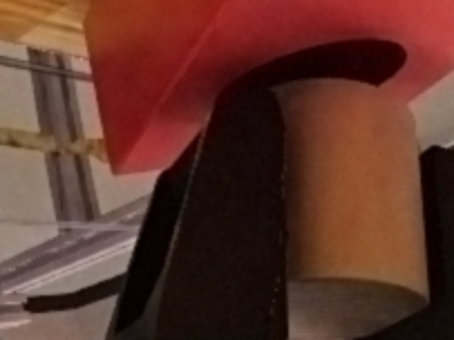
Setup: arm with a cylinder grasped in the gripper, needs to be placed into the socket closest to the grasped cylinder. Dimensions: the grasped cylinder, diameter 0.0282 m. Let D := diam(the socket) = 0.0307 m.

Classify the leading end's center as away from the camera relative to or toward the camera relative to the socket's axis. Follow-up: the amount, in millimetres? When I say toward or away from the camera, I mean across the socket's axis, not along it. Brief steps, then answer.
Leading end at (324, 128), socket at (311, 84)
Gap along the axis ≈ 6.7 mm
Pushed straight in, it lands at (312, 88)
Its miss has a component of 4.4 px away from the camera
Scale that way ≈ 2.01 px/mm
Offset = 4.4 / 2.01 = 2.2 mm
So: away, 2.2 mm

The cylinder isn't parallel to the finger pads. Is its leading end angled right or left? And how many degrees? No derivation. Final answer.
0°

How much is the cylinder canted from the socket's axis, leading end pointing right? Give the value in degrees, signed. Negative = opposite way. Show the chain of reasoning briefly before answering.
Leading end at (324, 128)
20 mm back along its center line: (325, 249)
If it were straight, that would be at (361, 253)
The difference has a component of 32.4 px left
At about 6.9 px/mm, that's 32.4 / 6.9 = 4.7 mm
Its back end leans asin(4.7 / 20) = 14° that way, so its leading end points right
So: 14

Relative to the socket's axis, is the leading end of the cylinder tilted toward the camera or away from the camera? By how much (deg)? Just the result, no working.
away, 17°
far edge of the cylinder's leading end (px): (330, 171)
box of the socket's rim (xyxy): [213, 39, 407, 122]
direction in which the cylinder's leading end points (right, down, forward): [-0.02, -0.85, 0.52]
